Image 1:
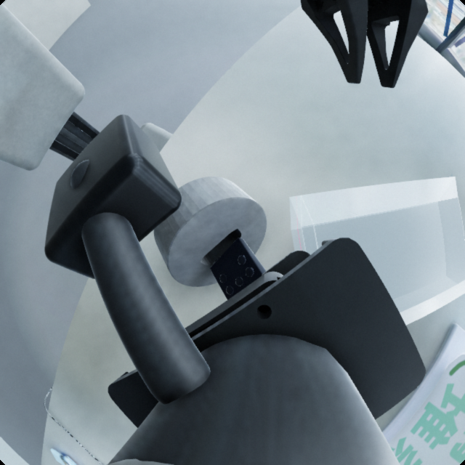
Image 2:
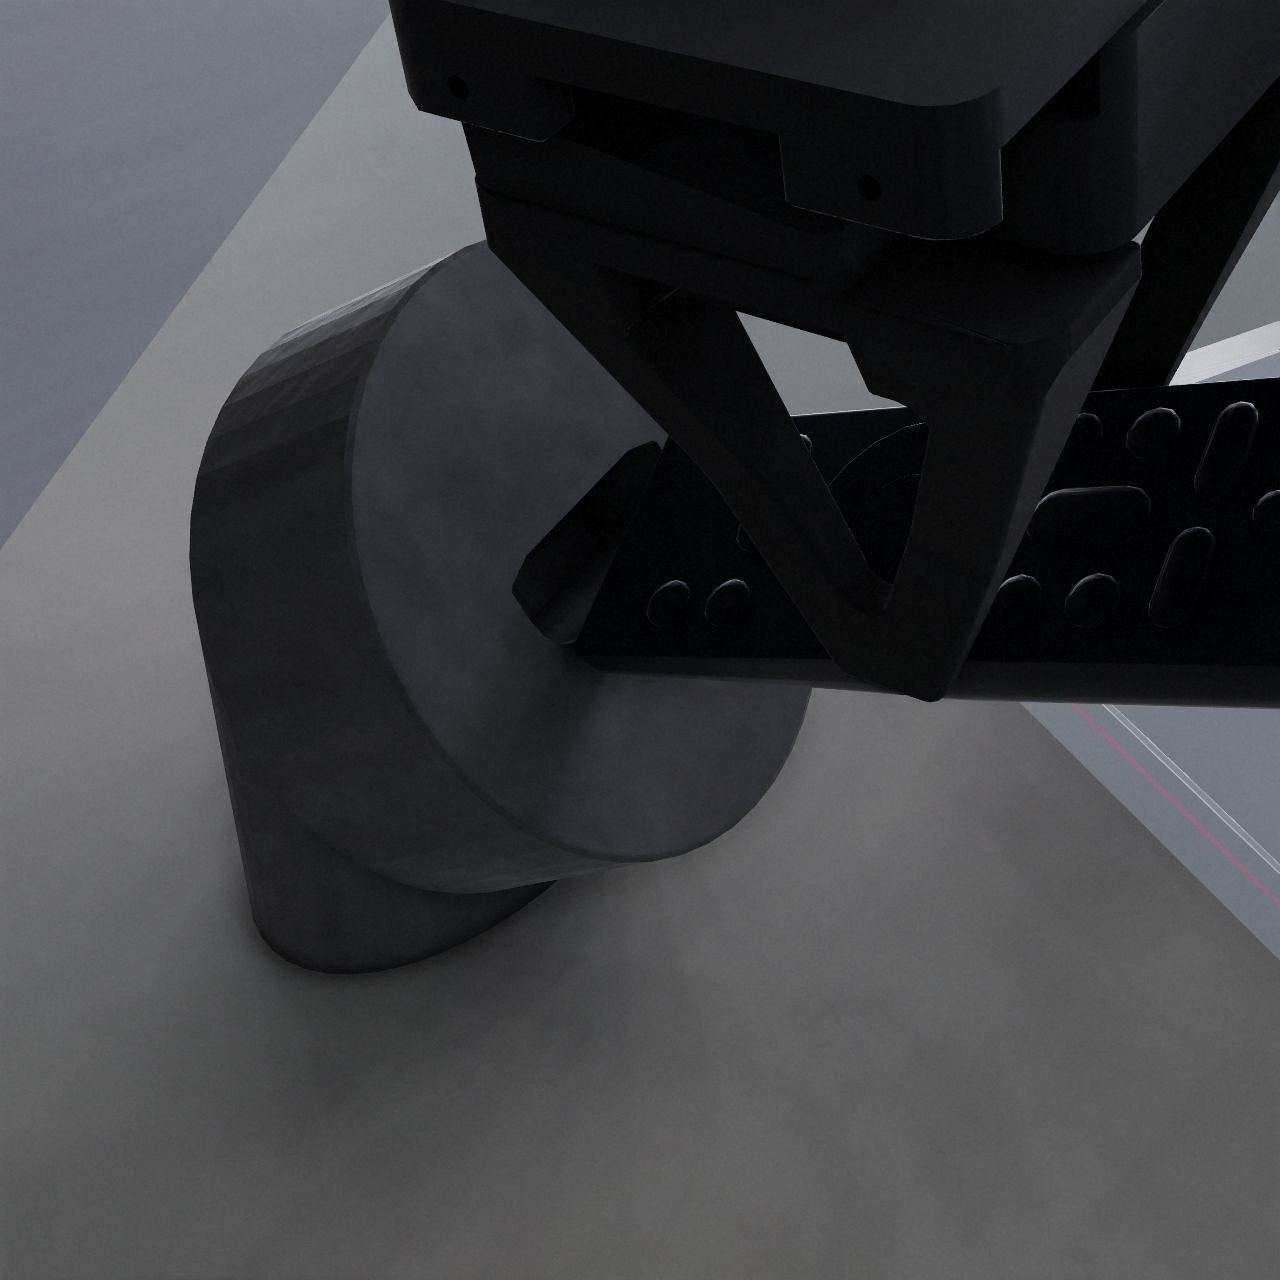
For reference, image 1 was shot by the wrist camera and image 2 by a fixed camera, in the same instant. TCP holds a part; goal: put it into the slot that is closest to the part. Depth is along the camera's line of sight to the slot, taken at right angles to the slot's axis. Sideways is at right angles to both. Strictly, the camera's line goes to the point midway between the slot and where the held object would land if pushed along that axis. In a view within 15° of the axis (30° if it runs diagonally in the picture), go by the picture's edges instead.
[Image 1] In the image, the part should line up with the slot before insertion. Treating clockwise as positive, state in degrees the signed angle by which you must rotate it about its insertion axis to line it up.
+23°
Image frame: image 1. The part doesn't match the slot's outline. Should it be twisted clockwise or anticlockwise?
clockwise
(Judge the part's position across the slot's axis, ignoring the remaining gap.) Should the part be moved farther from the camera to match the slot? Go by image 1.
No
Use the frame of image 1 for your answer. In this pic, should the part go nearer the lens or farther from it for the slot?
Nearer
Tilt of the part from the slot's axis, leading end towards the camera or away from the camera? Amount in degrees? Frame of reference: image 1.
towards, 10°
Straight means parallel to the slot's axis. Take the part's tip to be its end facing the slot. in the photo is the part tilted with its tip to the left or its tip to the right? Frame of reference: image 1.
right
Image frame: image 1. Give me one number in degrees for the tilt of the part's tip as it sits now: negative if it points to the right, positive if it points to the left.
-6°
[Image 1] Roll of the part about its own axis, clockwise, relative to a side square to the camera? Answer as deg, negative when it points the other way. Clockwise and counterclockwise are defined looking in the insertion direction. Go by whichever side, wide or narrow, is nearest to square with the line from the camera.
-33
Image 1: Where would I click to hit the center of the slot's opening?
[221, 248]
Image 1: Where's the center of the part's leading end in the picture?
[226, 253]
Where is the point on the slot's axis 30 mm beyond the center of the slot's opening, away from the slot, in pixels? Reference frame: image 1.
[241, 273]
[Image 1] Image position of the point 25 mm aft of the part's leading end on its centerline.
[242, 278]
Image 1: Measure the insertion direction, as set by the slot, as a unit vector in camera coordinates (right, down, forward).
[-0.51, -0.58, 0.63]
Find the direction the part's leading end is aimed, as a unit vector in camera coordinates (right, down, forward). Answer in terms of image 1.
[-0.48, -0.73, 0.49]
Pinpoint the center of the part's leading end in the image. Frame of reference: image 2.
[640, 552]
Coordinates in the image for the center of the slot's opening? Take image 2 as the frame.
[604, 542]
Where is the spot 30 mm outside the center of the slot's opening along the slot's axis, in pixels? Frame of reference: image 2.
[756, 493]
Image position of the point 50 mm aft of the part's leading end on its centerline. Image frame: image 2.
[916, 547]
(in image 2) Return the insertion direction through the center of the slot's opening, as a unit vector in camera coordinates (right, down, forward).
[-0.69, 0.19, 0.70]
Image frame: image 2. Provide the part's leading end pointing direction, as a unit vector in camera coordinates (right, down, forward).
[-0.70, -0.01, 0.71]
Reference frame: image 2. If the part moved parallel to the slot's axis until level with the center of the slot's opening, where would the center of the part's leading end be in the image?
[616, 559]
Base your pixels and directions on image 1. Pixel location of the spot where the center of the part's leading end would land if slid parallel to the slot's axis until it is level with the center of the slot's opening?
[223, 249]
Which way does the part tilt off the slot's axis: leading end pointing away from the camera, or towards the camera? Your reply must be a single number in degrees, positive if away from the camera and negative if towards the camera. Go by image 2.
3
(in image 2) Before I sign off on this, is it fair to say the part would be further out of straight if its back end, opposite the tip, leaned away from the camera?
No
